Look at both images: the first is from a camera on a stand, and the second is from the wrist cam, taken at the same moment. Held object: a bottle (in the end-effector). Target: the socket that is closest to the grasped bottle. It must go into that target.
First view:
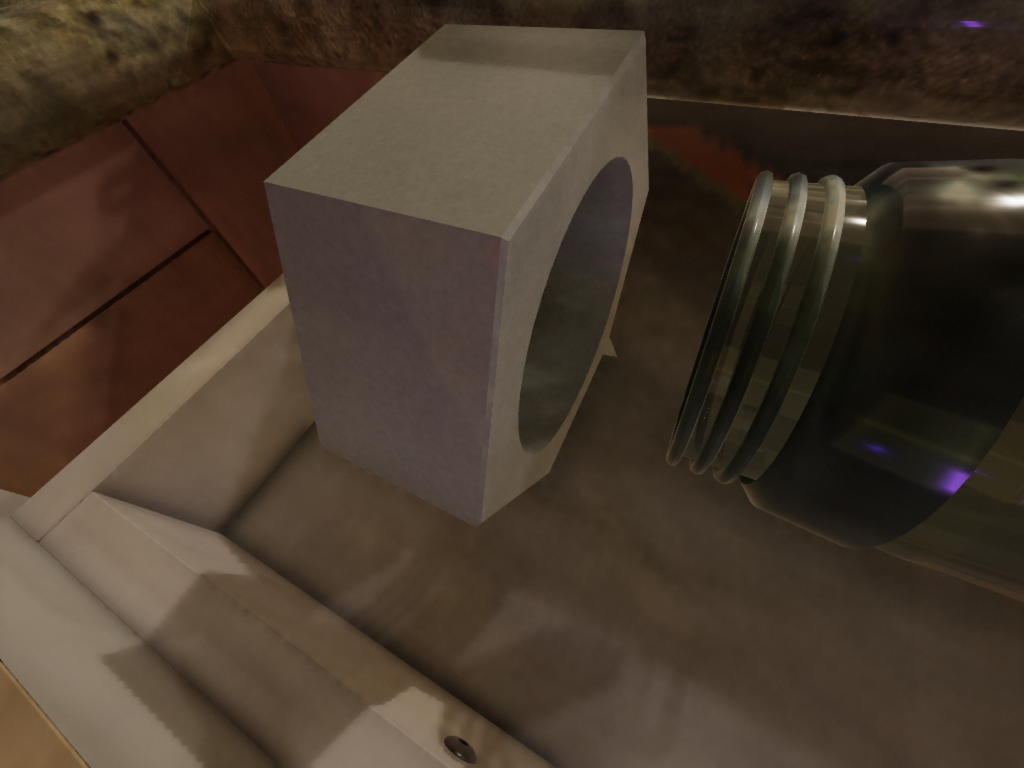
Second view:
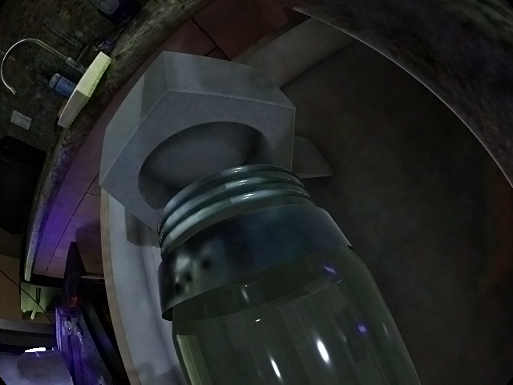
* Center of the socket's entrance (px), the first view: (583, 320)
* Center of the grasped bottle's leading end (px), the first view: (706, 329)
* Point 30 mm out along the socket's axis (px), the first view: (715, 359)
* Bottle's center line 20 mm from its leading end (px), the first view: (812, 351)
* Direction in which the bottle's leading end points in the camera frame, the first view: [-0.88, -0.28, 0.38]
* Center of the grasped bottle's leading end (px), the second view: (234, 219)
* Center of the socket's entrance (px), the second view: (209, 179)
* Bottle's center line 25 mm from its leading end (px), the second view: (254, 276)
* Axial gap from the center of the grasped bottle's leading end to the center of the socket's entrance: 2.64 cm
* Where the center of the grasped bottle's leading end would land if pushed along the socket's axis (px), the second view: (216, 170)
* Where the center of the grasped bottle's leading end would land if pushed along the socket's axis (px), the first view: (592, 298)

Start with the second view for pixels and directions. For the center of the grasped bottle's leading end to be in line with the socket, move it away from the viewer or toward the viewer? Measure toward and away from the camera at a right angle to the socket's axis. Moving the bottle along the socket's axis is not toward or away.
Away

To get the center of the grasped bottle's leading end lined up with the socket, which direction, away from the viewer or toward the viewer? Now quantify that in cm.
Away, 0.44 cm

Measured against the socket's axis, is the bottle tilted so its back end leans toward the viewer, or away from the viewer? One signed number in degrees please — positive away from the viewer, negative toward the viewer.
-4

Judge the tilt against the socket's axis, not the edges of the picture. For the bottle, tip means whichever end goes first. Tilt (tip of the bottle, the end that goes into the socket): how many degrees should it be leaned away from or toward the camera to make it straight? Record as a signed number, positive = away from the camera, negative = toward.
-4°

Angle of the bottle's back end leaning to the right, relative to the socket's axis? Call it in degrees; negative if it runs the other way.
-1
